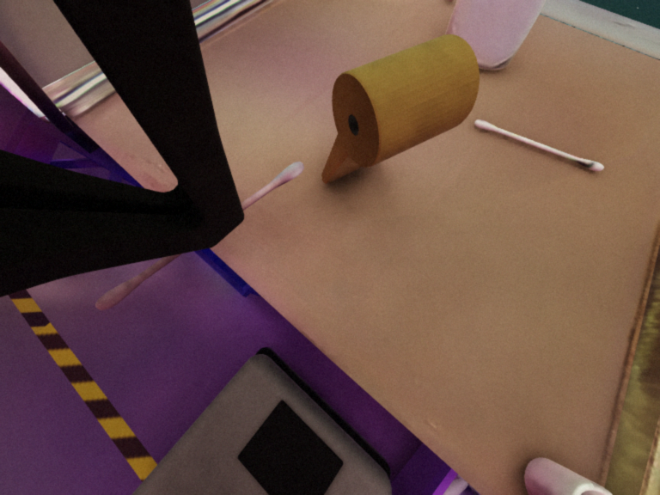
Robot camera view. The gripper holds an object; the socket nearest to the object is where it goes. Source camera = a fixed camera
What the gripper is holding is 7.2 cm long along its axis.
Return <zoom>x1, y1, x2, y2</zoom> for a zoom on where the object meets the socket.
<zoom>190, 40, 390, 240</zoom>
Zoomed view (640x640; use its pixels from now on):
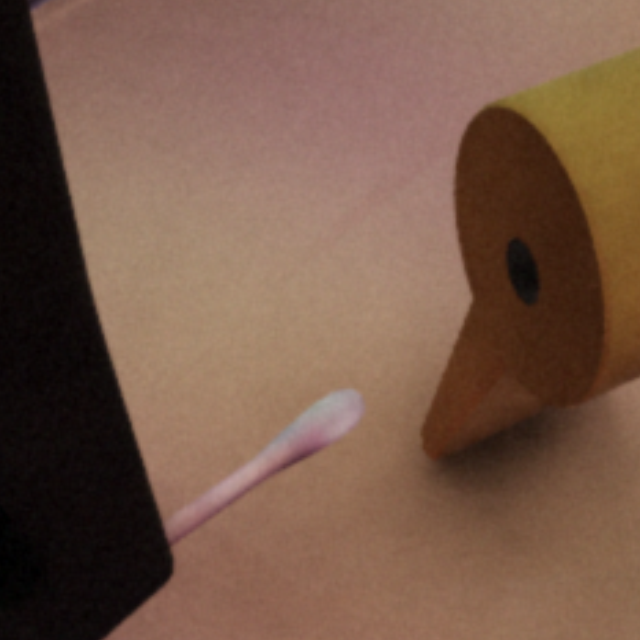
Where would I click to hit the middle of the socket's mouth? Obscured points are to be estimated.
(522, 272)
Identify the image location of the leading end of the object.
(362, 396)
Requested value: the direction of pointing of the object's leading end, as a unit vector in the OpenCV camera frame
[0.77, -0.61, 0.16]
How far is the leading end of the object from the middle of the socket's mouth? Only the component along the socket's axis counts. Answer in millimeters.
18 mm
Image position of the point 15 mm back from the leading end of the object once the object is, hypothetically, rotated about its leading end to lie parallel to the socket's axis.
(228, 455)
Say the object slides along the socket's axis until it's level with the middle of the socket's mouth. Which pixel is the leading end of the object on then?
(508, 332)
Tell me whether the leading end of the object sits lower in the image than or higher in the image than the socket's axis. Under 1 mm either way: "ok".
lower
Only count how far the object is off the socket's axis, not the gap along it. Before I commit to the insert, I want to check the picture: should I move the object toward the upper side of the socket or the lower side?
Move it toward the upper side in the picture.
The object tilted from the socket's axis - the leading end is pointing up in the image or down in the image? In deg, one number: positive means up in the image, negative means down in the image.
+10
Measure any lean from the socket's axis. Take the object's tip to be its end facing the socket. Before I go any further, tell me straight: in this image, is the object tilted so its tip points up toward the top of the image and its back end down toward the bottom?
Yes
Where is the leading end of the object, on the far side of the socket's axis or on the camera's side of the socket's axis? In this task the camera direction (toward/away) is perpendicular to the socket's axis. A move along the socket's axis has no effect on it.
far side
